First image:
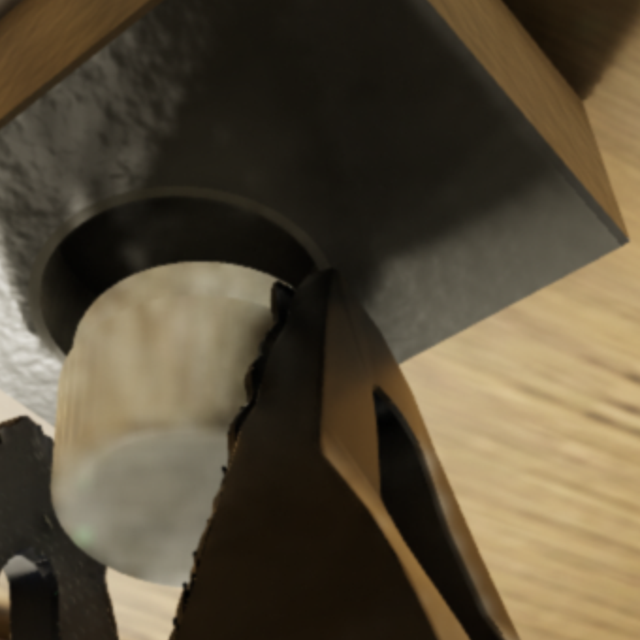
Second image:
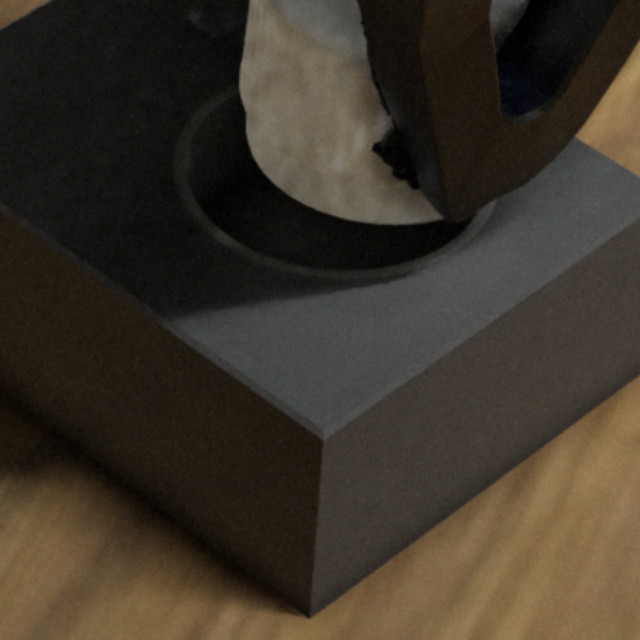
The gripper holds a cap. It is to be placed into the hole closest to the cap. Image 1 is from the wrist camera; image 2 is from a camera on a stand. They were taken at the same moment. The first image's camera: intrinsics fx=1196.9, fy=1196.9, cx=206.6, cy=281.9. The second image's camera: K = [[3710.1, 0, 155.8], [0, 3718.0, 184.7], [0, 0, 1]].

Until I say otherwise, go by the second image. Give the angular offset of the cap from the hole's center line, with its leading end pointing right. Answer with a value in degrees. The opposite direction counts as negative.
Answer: 0.0
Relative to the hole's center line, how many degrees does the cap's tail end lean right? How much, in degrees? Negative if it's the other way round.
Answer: 0.0
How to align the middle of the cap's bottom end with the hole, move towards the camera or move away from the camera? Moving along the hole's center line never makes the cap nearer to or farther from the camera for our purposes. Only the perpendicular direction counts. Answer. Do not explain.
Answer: Towards
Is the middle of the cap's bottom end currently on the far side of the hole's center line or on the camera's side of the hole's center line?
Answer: Far side
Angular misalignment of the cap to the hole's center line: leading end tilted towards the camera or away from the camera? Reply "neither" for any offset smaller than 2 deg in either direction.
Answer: neither
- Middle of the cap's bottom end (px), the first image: [203, 356]
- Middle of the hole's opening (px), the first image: [182, 308]
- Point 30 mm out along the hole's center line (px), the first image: [166, 536]
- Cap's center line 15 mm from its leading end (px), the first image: [199, 462]
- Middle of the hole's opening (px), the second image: [336, 169]
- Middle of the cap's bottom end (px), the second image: [384, 136]
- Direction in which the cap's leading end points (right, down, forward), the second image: [-0.03, 0.76, 0.64]
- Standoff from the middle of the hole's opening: 2.3 mm
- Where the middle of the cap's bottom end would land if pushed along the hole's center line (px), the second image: [382, 153]
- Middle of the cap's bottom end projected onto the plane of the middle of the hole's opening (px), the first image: [204, 341]
